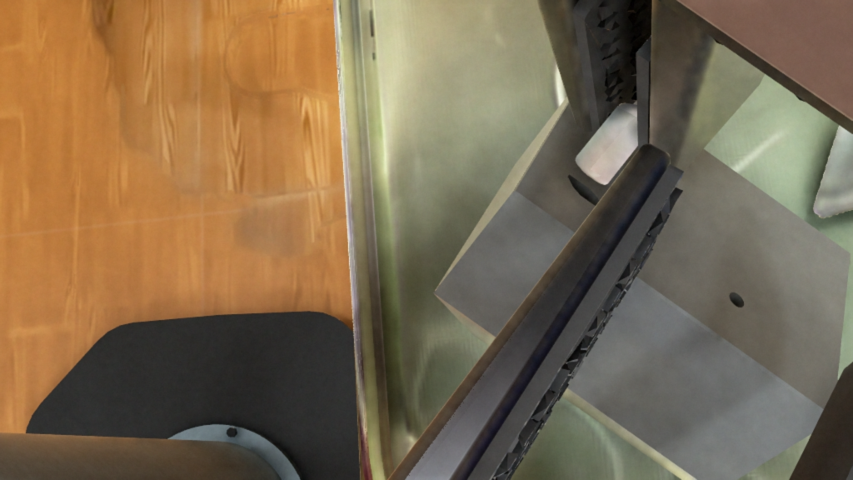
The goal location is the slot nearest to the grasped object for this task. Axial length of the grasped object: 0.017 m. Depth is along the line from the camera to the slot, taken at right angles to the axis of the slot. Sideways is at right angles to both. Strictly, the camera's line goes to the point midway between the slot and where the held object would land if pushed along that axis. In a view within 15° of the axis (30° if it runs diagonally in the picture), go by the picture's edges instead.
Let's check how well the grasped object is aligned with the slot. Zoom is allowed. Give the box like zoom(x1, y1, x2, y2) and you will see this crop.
zoom(540, 90, 680, 230)
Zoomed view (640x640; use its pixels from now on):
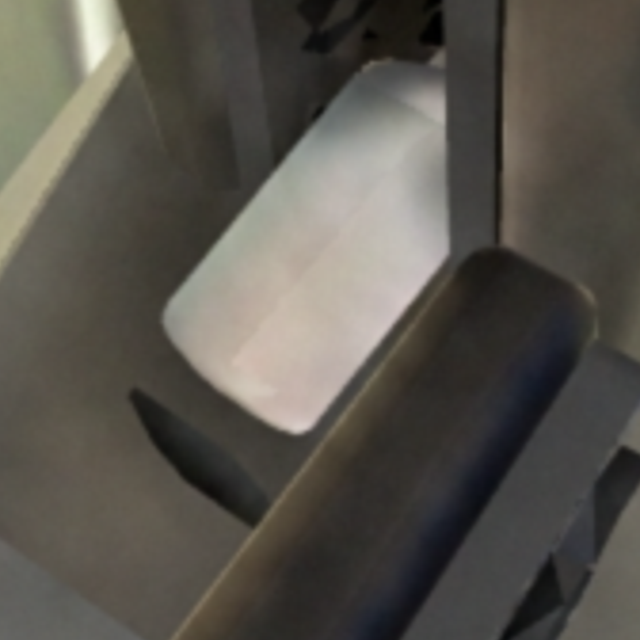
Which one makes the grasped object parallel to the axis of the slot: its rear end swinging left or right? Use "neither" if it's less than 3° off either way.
neither
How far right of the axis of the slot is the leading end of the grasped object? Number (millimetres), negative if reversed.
-1.6
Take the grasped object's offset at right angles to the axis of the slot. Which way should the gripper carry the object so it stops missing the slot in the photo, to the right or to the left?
It should carry it to the right.
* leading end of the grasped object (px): (221, 387)
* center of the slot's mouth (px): (208, 467)
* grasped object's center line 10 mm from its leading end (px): (368, 208)
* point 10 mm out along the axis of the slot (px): (355, 299)
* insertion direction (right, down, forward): [-0.42, 0.58, 0.69]
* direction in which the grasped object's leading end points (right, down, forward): [-0.41, 0.60, 0.69]
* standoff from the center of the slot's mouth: 3.7 mm
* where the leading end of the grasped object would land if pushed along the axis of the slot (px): (168, 448)
